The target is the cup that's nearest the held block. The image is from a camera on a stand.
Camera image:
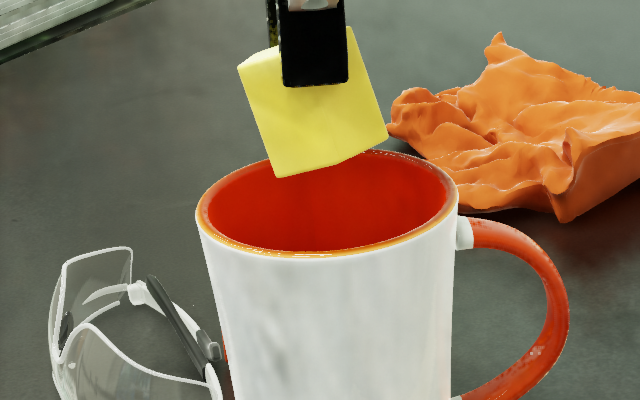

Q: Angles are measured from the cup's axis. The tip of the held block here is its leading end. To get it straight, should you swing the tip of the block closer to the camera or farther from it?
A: farther

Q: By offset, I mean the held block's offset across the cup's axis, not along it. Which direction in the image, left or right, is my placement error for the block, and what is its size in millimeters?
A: Right, 3.0 mm

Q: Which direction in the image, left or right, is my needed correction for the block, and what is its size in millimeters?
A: Left, 3.0 mm

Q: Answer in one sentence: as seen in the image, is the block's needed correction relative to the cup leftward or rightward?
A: Its needed correction is leftward.

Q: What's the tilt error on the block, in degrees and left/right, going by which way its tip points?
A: 14° right

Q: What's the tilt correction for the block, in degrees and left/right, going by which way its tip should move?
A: 14° left

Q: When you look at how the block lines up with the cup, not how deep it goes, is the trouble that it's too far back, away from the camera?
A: No
